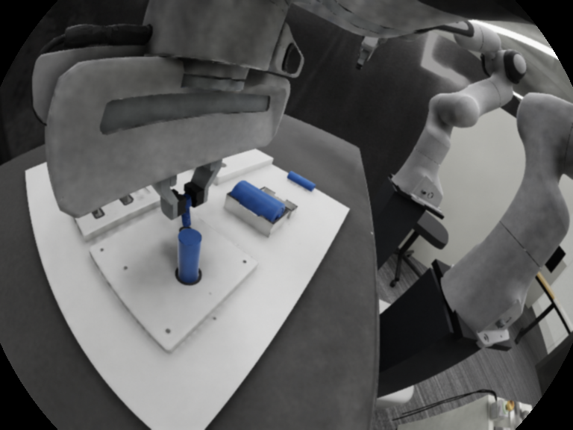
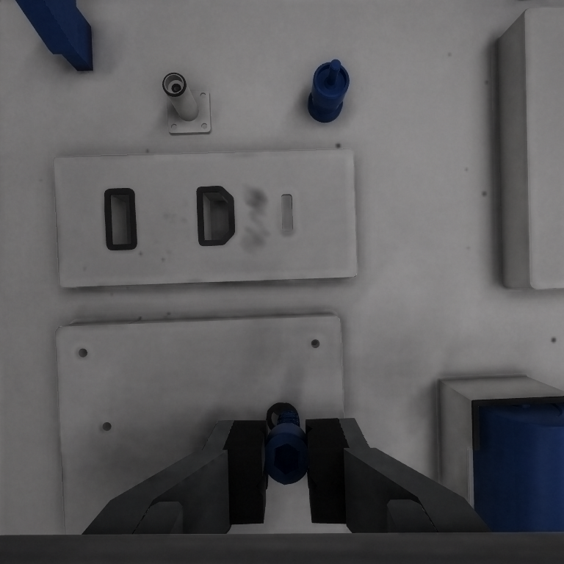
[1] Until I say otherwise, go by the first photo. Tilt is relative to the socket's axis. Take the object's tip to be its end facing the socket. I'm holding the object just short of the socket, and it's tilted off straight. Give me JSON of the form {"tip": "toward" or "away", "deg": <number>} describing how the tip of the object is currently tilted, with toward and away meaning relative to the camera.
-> {"tip": "toward", "deg": 6}
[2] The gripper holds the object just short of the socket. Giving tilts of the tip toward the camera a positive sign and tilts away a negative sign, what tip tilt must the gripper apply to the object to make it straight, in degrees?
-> -6°
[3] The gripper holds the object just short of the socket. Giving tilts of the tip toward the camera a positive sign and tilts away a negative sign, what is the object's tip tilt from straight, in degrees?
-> +6°
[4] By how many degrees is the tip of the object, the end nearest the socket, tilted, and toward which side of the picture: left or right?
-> 10° to the right
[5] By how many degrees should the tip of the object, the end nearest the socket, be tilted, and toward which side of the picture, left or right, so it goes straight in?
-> 10° to the left
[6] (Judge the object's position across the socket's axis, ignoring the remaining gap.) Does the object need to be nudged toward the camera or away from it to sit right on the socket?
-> Toward it
